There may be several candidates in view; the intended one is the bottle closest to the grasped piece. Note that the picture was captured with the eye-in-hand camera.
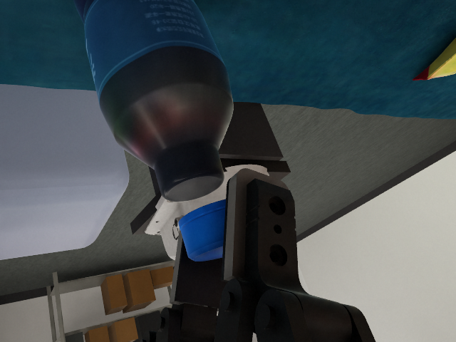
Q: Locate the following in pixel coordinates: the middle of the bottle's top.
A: (194, 189)
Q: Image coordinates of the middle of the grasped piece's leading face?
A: (222, 211)
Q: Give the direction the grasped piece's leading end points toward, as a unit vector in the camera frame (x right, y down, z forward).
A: [-0.27, -0.90, 0.34]
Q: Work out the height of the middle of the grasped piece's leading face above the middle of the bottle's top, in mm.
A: 15.3 mm
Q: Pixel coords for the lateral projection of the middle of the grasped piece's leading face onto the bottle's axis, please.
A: (204, 223)
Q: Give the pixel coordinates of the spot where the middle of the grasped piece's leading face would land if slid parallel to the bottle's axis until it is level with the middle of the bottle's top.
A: (211, 176)
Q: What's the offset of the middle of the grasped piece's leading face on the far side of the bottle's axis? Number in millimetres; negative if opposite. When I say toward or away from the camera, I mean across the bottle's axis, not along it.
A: -7.0
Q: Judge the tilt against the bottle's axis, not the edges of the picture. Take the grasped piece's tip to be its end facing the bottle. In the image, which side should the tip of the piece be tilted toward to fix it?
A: Left
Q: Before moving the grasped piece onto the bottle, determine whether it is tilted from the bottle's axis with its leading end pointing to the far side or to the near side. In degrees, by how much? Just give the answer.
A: near side, 3.8 degrees
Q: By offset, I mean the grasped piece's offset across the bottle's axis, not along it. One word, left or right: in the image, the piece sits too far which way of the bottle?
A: right
